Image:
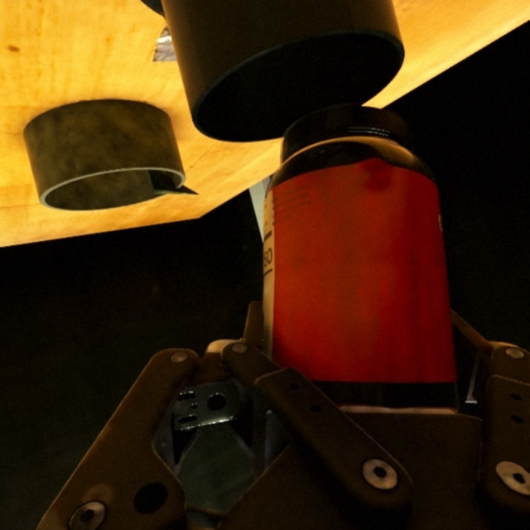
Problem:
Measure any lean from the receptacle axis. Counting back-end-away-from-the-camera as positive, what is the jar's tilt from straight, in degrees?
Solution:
-18 degrees

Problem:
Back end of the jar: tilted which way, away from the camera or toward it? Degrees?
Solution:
Toward the camera, 18°

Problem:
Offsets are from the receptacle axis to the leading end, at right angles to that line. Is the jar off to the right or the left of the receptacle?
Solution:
It's off to the right.

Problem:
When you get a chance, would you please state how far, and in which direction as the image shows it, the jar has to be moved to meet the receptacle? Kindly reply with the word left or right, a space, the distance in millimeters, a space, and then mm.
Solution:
left 13.9 mm

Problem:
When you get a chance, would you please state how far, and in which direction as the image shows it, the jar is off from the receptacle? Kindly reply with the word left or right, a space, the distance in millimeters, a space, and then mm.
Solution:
right 13.9 mm

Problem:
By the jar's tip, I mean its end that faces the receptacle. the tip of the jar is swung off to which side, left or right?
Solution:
right

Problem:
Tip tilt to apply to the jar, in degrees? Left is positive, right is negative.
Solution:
+11°

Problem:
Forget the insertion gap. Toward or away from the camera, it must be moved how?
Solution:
Toward the camera

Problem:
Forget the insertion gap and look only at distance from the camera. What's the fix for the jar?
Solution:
Move it toward the camera.

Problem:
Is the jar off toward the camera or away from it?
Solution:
away
